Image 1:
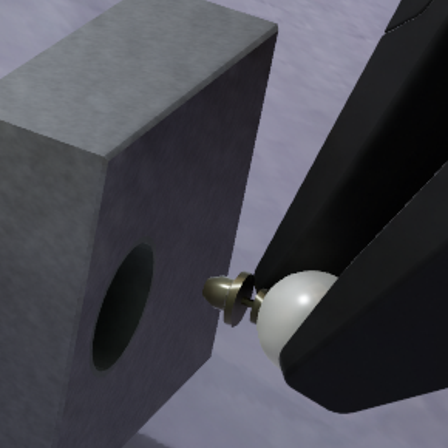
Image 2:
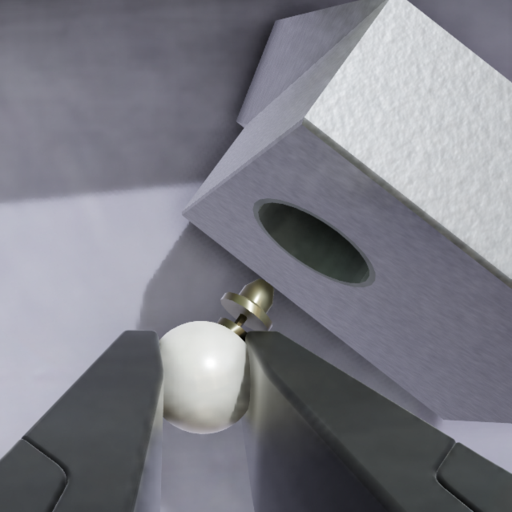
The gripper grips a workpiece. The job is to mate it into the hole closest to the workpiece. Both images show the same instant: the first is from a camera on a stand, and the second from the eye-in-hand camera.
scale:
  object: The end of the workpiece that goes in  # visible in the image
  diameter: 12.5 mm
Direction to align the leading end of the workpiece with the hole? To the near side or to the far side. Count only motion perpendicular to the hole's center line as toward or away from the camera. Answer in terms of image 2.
far side
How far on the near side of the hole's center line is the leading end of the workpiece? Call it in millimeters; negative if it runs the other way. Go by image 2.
9.5
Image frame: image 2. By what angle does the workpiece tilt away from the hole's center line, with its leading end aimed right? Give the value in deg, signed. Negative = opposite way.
0
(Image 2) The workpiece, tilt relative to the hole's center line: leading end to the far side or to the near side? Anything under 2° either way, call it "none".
none
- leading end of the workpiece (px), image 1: [204, 286]
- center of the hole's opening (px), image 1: [123, 306]
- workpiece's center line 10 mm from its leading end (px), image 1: [281, 314]
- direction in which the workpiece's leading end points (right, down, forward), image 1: [-0.89, -0.30, 0.35]
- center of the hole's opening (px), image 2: [312, 243]
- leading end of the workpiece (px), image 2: [266, 283]
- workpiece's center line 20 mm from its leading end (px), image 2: [172, 418]
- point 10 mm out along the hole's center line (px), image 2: [271, 302]
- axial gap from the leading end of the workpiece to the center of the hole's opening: 11.2 mm
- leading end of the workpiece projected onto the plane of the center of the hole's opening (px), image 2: [315, 213]
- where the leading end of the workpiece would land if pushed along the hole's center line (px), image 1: [122, 255]
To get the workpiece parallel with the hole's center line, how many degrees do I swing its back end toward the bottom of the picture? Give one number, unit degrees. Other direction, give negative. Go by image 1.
0
